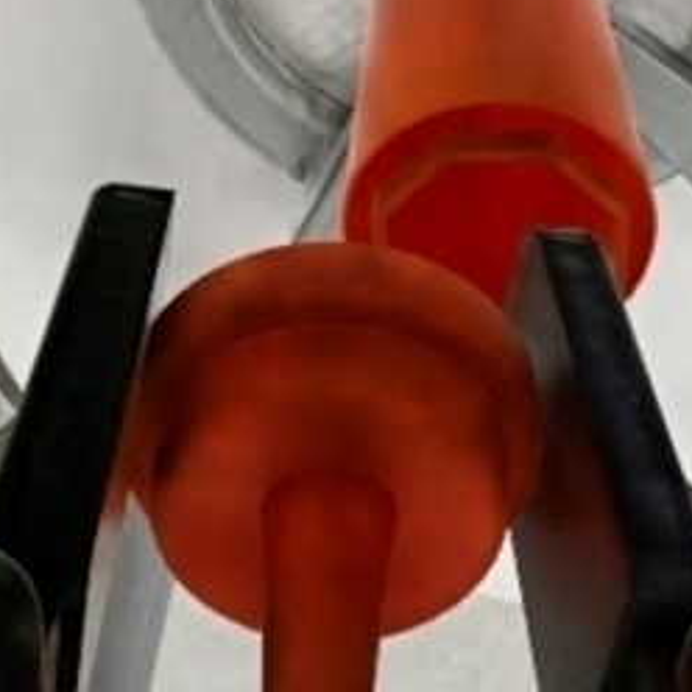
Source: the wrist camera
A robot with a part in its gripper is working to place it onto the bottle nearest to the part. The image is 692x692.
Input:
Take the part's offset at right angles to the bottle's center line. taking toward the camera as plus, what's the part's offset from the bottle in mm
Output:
+5.1 mm

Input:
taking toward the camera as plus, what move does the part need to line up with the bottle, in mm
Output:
-5.1 mm

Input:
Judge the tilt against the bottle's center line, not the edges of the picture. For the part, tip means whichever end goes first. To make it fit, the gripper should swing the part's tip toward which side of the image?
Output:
Right

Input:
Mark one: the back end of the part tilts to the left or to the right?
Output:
right

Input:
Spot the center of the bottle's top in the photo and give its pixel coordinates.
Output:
(499, 257)

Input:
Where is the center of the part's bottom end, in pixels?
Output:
(333, 402)

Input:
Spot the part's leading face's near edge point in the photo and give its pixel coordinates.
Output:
(327, 234)

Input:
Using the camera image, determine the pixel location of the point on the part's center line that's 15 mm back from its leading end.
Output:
(331, 559)

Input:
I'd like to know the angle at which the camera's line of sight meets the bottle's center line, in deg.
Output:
40.0 degrees

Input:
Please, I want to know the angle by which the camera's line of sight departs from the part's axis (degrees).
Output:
45.2 degrees

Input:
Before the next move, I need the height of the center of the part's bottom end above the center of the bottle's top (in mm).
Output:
25.2 mm

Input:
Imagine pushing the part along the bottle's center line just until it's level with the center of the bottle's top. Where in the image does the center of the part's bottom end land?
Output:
(352, 215)

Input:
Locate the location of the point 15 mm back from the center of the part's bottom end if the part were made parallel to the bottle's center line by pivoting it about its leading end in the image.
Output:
(316, 561)

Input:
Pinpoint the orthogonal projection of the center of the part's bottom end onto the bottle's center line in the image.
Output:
(515, 451)
